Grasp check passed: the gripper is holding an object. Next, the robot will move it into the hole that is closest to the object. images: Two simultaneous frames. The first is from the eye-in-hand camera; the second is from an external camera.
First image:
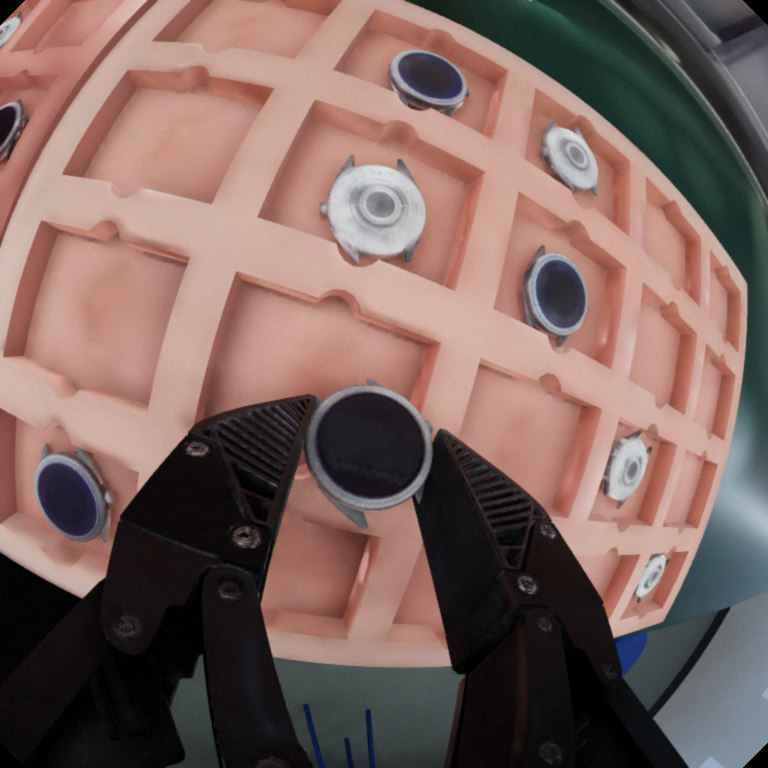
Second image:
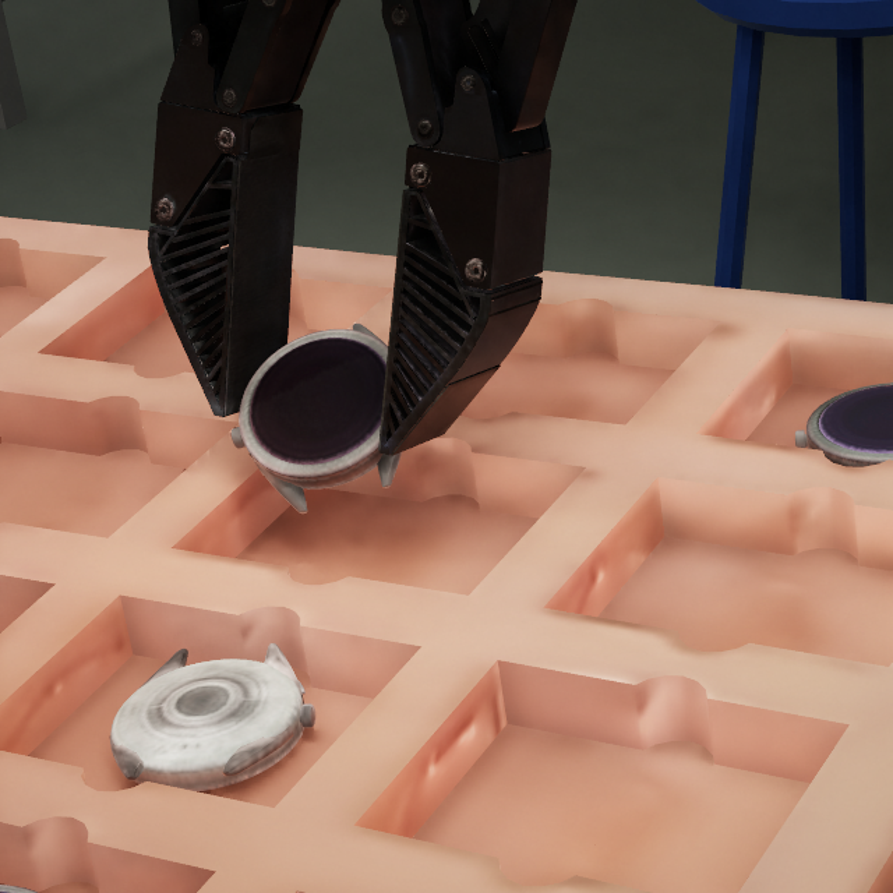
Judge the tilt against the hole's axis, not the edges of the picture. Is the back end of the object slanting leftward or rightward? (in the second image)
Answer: It slants leftward.
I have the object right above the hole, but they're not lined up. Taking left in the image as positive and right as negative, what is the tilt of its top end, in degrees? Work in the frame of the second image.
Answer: 12°
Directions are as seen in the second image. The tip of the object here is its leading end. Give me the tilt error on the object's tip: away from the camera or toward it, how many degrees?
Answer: Away from the camera, 29°
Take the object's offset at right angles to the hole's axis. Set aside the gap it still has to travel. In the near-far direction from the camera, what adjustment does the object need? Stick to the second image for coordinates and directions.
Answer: Move it nearer the camera.
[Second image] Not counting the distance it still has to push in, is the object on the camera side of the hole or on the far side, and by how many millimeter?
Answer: On the far side, 24.5 mm.
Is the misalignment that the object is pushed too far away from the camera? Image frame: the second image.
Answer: Yes
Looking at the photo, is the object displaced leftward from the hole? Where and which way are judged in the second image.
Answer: Yes
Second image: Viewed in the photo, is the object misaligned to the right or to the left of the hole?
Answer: Left
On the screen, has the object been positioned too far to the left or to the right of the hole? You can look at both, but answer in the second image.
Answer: It has been positioned too far to the left.
